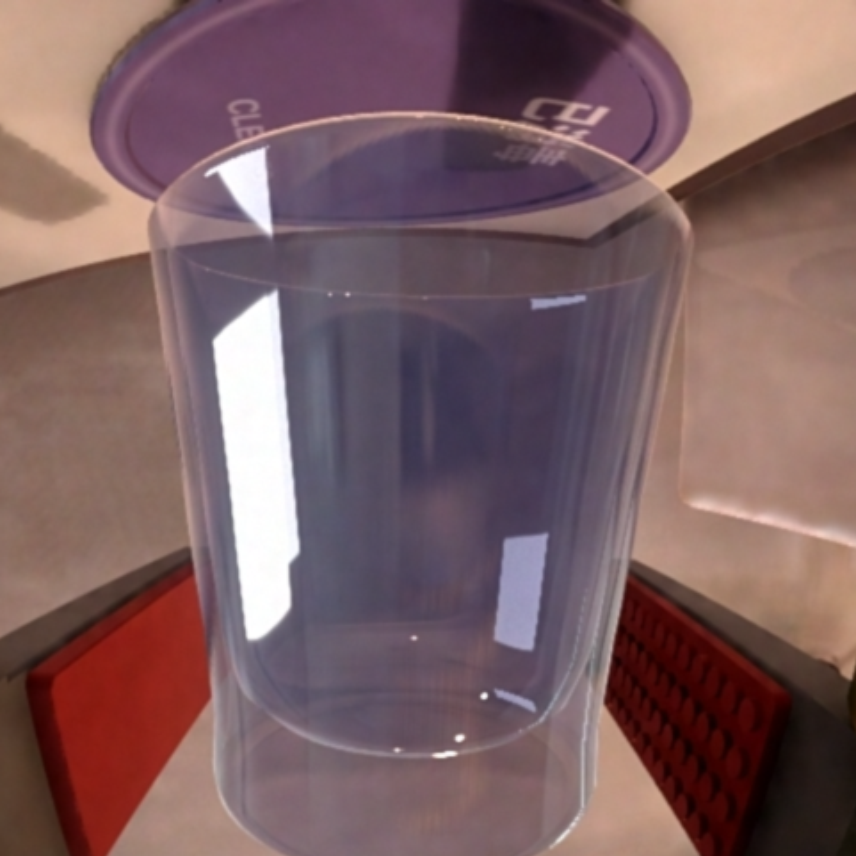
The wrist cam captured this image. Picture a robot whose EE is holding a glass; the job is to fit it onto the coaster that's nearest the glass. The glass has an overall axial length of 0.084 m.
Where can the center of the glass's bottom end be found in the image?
(420, 236)
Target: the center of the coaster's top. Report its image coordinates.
(391, 137)
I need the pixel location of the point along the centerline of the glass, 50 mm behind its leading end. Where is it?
(409, 567)
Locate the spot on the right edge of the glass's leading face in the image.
(672, 267)
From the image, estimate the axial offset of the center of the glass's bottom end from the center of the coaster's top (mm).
19.5 mm
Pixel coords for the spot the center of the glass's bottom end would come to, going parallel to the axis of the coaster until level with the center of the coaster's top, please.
(415, 126)
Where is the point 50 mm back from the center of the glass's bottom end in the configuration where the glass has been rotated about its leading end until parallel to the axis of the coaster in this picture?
(432, 566)
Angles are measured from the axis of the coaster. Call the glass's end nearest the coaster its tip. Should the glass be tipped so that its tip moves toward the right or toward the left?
Its tip should move toward the left.
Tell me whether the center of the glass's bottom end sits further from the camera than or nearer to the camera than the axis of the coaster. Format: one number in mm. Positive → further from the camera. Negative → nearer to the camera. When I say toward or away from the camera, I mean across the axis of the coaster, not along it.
-4.0
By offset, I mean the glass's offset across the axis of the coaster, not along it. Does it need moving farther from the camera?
Yes.
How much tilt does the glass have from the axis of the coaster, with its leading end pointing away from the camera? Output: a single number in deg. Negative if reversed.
1
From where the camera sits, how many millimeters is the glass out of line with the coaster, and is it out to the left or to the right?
3.6 mm, to the right
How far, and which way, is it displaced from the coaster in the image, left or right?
3.6 mm right
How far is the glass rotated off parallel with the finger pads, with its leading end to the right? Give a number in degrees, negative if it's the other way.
0
